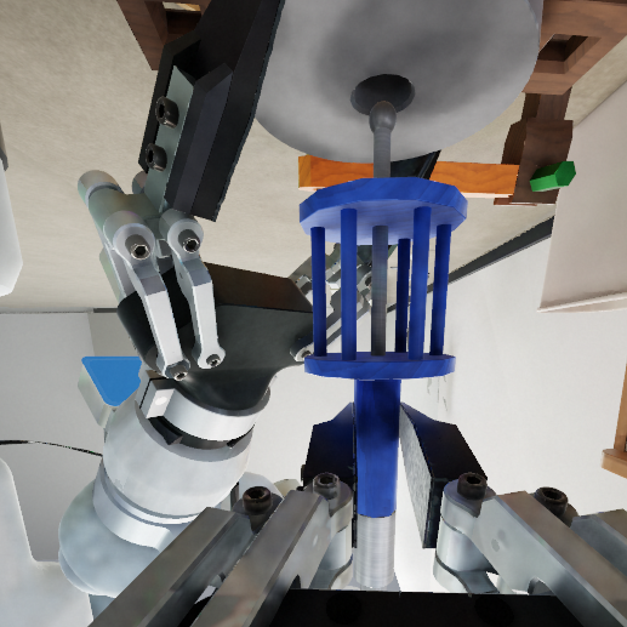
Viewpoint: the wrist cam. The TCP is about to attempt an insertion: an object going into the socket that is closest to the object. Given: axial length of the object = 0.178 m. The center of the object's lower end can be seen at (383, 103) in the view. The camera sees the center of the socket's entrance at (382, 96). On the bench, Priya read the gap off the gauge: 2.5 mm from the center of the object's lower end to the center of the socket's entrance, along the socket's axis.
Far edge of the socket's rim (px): (382, 115)
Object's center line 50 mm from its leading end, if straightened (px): (381, 288)
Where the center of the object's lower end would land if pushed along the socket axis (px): (383, 92)
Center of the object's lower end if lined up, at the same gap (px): (382, 107)
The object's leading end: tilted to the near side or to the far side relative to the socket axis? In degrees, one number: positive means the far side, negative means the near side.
-2
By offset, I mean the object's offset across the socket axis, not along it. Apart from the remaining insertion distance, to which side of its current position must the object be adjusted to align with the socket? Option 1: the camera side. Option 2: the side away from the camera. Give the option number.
2
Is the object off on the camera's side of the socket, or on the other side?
the camera's side
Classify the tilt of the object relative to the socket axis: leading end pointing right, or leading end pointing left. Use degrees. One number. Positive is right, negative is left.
1
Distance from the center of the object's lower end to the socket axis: 1.9 mm
